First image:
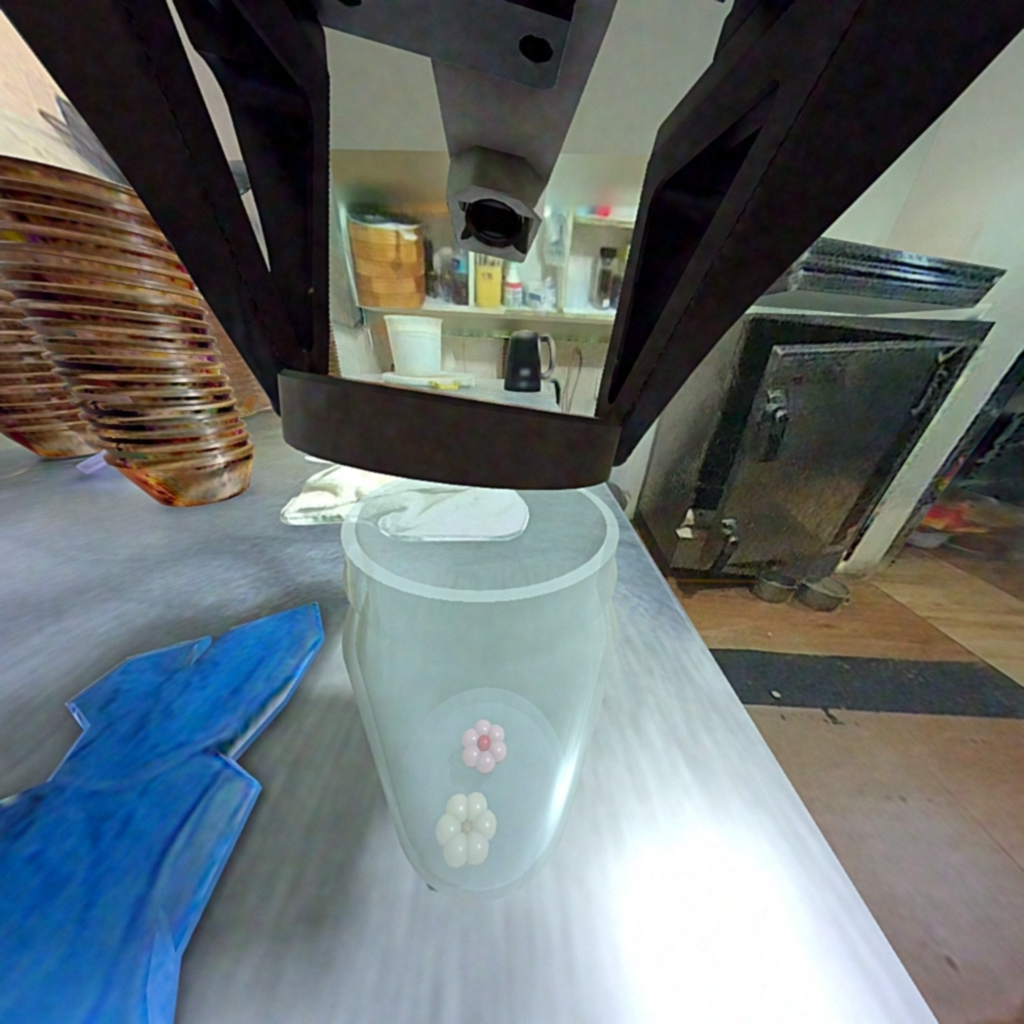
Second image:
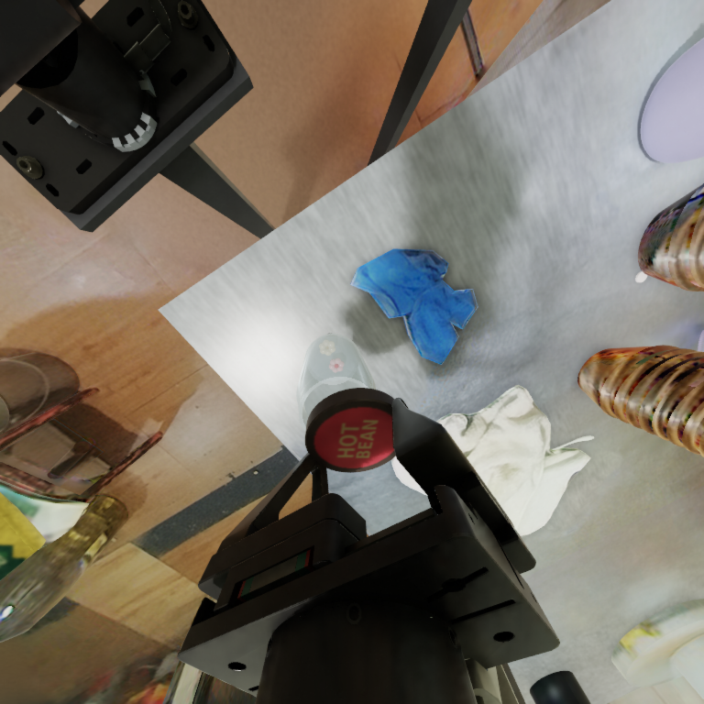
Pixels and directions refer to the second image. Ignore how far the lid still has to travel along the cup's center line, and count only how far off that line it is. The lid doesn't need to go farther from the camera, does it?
No, it doesn't.

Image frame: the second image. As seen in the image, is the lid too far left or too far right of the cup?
Too far right

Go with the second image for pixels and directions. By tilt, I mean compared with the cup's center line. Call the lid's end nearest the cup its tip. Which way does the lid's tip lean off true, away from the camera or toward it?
Toward

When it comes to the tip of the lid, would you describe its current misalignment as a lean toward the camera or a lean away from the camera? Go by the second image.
Toward

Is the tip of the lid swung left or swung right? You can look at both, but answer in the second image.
It's swung right.
